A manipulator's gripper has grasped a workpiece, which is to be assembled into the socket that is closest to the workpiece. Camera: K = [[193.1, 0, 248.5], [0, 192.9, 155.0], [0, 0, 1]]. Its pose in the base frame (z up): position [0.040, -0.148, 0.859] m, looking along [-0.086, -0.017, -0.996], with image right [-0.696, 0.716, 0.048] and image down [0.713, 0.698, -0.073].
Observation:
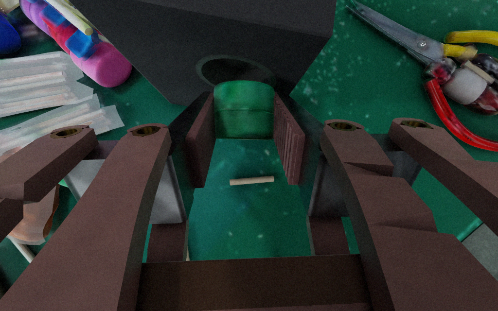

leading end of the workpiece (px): [244, 88]
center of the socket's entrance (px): [236, 78]
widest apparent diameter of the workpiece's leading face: 61 px
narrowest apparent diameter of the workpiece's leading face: 16 px
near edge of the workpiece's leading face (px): [247, 79]
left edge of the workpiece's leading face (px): [214, 87]
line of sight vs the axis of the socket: 65 deg
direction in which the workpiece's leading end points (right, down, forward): [0.02, -1.00, -0.07]
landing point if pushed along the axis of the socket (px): [246, 78]
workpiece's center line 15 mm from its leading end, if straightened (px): [240, 116]
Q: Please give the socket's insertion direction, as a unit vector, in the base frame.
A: [-0.81, -0.58, 0.00]
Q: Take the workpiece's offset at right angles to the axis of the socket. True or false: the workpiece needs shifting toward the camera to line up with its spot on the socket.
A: False
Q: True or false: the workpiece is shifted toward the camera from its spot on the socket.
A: True
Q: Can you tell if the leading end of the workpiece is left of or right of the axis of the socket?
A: right
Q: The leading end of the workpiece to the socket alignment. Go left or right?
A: left
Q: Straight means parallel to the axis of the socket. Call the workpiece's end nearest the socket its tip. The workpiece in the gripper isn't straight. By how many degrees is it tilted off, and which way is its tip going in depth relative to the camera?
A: 8°, tip toward the camera
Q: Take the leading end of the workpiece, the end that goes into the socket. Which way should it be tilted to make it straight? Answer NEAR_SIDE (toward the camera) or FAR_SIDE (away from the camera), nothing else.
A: FAR_SIDE
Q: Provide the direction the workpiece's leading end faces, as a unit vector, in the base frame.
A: [-0.72, -0.68, 0.14]
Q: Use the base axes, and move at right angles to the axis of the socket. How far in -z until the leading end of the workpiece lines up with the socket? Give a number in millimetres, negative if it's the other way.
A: 3
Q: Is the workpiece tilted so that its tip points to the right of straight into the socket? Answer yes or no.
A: no
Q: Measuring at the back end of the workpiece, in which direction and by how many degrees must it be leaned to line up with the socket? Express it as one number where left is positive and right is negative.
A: +8°
